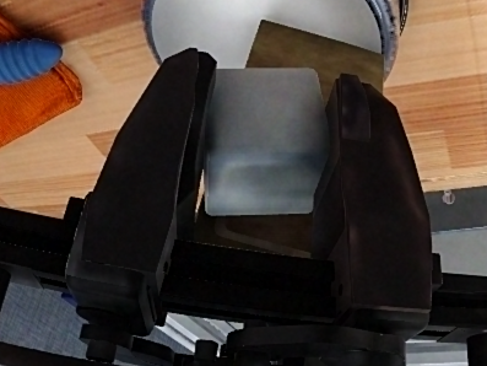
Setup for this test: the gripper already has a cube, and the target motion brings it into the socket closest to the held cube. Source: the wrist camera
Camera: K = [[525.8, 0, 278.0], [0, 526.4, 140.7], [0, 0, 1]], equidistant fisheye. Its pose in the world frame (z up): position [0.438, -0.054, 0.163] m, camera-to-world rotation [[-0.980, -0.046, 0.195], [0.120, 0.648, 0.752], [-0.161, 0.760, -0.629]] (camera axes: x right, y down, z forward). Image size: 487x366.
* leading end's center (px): (254, 174)
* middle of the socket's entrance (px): (291, 197)
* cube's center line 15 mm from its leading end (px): (261, 135)
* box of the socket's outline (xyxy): [222, 139, 351, 260]
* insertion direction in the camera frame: [-0.22, 0.60, 0.77]
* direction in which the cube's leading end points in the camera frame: [-0.13, 0.60, 0.79]
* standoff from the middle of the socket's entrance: 2.2 mm
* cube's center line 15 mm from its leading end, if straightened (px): (267, 136)
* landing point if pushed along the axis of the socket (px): (253, 179)

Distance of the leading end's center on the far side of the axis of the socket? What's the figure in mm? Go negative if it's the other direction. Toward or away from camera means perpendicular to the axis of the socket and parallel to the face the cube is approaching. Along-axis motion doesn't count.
0.8

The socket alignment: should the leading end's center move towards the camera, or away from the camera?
towards

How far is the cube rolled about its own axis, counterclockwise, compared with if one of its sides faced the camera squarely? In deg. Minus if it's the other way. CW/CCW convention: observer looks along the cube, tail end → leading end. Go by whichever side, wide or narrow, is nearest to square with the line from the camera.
12.6

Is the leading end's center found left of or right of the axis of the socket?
left

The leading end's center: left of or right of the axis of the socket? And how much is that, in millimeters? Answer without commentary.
10.3 mm left

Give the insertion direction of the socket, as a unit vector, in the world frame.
[0.34, 0.94, 0.00]

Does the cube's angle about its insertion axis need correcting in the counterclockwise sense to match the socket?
No.

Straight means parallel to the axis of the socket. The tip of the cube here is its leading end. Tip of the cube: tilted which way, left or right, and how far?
5.0° to the right

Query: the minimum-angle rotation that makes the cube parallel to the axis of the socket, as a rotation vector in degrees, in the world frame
[1, 0, -5]

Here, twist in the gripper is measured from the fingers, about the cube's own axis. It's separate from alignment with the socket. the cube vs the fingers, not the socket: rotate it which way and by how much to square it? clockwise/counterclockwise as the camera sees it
clockwise, 10.8°

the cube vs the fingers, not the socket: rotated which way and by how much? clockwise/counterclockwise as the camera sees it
counterclockwise, 10.8°

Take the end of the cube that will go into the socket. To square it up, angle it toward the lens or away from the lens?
Toward the lens

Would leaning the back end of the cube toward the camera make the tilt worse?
Yes
